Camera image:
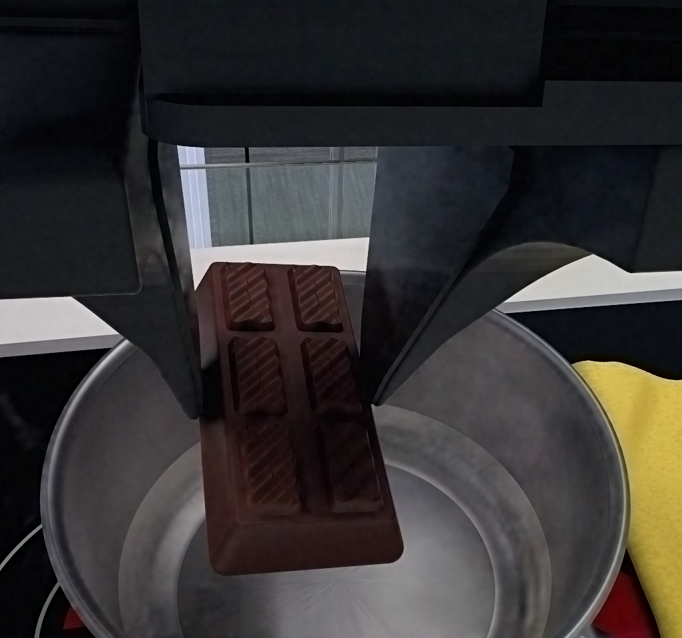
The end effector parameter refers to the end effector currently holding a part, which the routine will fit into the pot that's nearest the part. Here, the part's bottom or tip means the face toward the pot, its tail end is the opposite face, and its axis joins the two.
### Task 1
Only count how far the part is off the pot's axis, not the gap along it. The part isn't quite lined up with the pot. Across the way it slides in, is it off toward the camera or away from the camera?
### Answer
away
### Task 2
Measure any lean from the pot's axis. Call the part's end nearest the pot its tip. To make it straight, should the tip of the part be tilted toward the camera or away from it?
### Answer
The tip should be tilted 3° toward the camera.
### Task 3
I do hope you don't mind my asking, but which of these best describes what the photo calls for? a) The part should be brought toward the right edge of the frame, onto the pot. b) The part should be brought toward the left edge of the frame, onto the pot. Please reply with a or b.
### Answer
a
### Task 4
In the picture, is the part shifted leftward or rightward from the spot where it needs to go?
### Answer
It's shifted leftward.
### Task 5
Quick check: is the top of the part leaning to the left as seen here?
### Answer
No.
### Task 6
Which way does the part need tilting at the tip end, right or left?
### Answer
Right
